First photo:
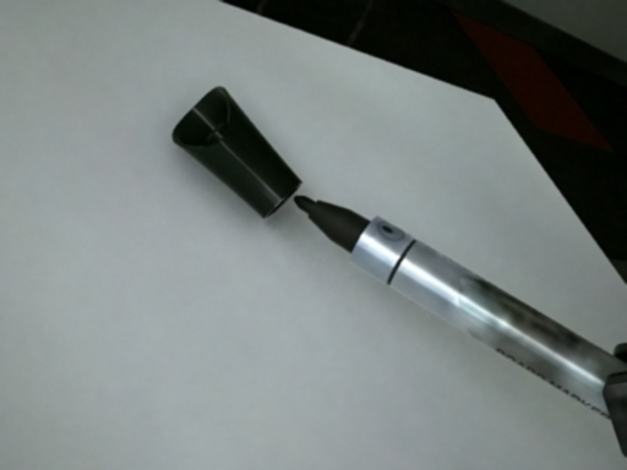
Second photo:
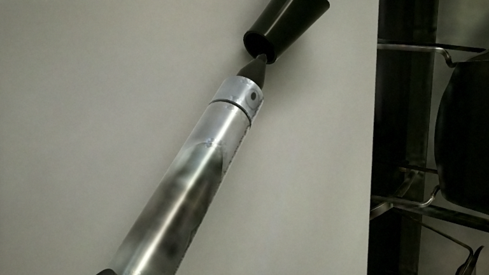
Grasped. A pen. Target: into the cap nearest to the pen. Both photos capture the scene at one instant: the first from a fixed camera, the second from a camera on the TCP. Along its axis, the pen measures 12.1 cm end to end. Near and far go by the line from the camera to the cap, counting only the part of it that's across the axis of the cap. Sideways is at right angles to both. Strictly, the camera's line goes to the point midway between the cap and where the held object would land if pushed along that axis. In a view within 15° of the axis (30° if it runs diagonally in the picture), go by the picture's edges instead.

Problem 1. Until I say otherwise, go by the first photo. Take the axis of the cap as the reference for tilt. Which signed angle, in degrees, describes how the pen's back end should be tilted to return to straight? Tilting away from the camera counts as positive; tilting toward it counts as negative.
+11°
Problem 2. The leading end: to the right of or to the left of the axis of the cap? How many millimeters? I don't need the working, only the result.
3.0 mm right
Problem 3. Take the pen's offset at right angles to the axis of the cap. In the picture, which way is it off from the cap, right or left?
right
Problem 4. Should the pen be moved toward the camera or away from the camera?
toward the camera
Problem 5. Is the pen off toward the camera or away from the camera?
away from the camera
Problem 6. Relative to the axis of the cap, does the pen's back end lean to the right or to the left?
Right
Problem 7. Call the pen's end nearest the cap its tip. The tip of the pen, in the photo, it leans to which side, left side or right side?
left
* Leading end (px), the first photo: (294, 197)
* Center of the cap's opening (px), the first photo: (283, 201)
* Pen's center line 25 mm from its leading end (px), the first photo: (367, 241)
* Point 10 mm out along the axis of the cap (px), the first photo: (307, 226)
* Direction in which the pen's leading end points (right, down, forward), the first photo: [-0.84, -0.51, 0.20]
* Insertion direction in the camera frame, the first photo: [-0.69, -0.72, 0.02]
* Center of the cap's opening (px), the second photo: (259, 48)
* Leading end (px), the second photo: (264, 54)
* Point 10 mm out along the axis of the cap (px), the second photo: (244, 64)
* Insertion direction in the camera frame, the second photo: [0.58, -0.70, 0.42]
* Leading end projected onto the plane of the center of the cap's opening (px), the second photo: (266, 52)
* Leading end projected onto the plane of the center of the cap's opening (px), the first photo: (291, 193)
